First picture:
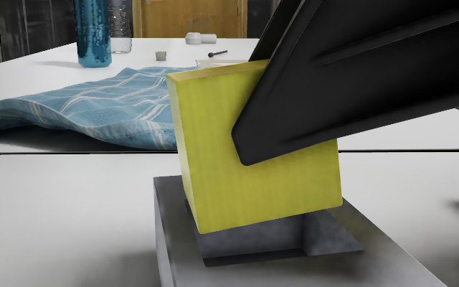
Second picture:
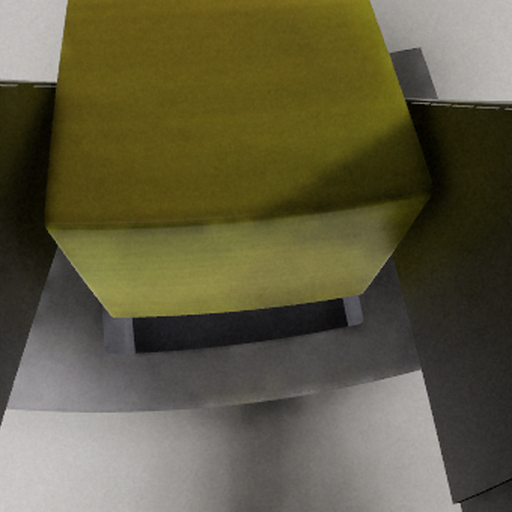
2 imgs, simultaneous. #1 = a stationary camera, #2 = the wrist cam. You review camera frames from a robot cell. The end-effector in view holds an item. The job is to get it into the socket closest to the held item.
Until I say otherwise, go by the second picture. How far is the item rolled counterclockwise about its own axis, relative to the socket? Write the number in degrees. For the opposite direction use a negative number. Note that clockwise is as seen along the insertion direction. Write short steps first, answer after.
Across its bottom, its midline runs from (110, 207) to (340, 189)
Matched to the socket, that would run from (110, 209) to (340, 187)
So it's rolled about 1° clockwise
Answer: -1
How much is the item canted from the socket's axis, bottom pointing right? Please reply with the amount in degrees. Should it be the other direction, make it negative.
-7
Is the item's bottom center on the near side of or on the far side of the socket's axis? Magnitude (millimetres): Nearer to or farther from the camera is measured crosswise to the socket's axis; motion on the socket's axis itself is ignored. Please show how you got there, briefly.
The second picture: bottom at (226, 201), socket at (218, 226)
The first picture: bottom at (255, 197), socket at (264, 221)
Let g be the gap along the axis, d the offset away from the second picture's camera, and s the offset to the right in the second picture
s ≈ 3.6 mm
In the second picture it looks 4.5 mm out along the axis: 0.26 g + 0.96 d - 0.05 s = 4.5
In the first picture it looks 8.9 mm out along the axis: 0.9 g - 0.21 d + 0.38 s = 8.9
Solving: g = 8.9 mm, d = 2.5 mm
Answer: far side, 2.5 mm
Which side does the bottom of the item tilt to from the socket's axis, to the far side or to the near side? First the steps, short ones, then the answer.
If it were straight, the item would be seen about 17° from end-on
It's seen about 24° from end-on
Its rear end leans 24 - 17 = 7° to the far side, so its bottom points to the near side
Answer: near side
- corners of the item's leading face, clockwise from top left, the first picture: (184, 191), (295, 170), (343, 206), (199, 235)
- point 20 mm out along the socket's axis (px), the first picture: (266, 172)
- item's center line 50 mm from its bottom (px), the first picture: (238, 66)
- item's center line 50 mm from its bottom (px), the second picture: (225, 61)
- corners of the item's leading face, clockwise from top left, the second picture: (112, 112), (319, 97), (364, 294), (110, 318)
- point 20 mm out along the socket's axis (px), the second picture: (208, 202)
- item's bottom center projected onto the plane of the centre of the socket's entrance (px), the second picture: (229, 212)
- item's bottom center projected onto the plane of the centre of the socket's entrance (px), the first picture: (254, 218)
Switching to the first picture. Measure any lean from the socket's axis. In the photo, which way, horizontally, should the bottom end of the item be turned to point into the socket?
Left
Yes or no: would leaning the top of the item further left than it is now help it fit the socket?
no
